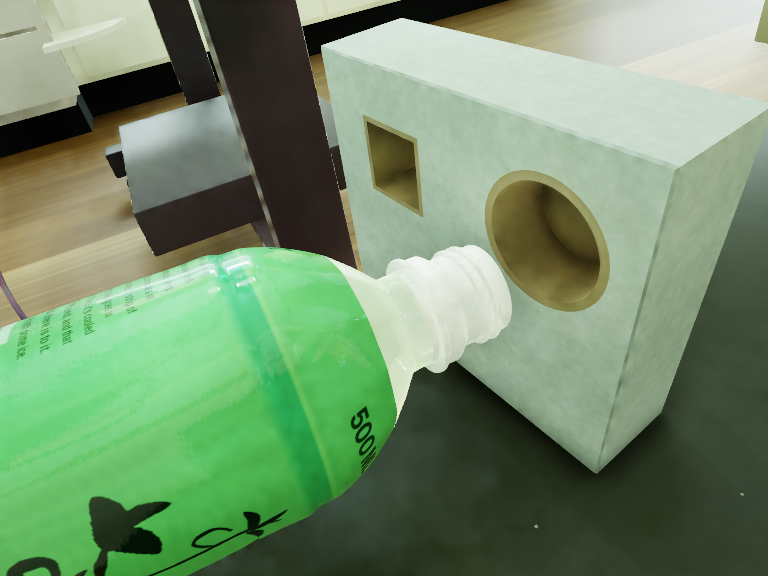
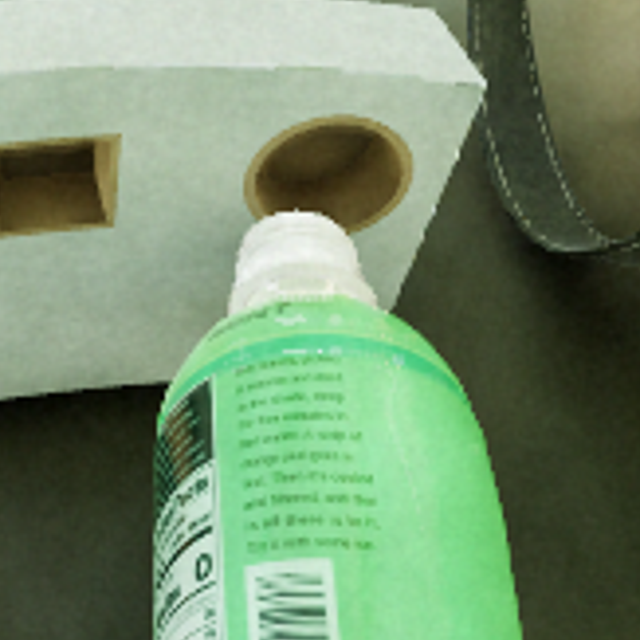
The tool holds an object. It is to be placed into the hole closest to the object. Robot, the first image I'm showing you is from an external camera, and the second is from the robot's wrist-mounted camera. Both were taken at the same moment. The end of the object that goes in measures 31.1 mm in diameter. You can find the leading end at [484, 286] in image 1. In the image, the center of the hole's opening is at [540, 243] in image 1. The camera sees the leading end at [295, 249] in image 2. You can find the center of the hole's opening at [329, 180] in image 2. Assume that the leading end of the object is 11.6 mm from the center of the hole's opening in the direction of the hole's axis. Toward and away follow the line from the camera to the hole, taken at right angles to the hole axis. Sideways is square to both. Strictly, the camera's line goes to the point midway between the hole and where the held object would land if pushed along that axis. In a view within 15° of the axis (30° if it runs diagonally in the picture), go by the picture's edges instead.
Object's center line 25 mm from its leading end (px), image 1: [406, 320]
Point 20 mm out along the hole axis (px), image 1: [486, 278]
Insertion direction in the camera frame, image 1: [0.79, -0.47, 0.40]
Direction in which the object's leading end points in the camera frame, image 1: [0.89, -0.36, 0.29]
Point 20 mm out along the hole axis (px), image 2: [353, 234]
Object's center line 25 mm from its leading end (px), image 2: [303, 320]
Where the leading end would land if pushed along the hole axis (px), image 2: [283, 219]
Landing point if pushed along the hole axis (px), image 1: [513, 267]
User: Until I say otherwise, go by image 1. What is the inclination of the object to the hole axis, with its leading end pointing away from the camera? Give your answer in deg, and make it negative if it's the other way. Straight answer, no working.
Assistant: -6
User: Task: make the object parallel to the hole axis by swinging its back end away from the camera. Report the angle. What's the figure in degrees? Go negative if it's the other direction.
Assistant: -6
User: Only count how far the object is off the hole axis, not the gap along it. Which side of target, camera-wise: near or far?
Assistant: Far.
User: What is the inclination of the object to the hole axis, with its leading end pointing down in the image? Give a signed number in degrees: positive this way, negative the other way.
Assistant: +9
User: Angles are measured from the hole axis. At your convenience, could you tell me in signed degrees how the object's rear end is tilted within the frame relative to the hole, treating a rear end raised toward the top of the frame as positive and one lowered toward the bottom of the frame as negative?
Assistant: +9°
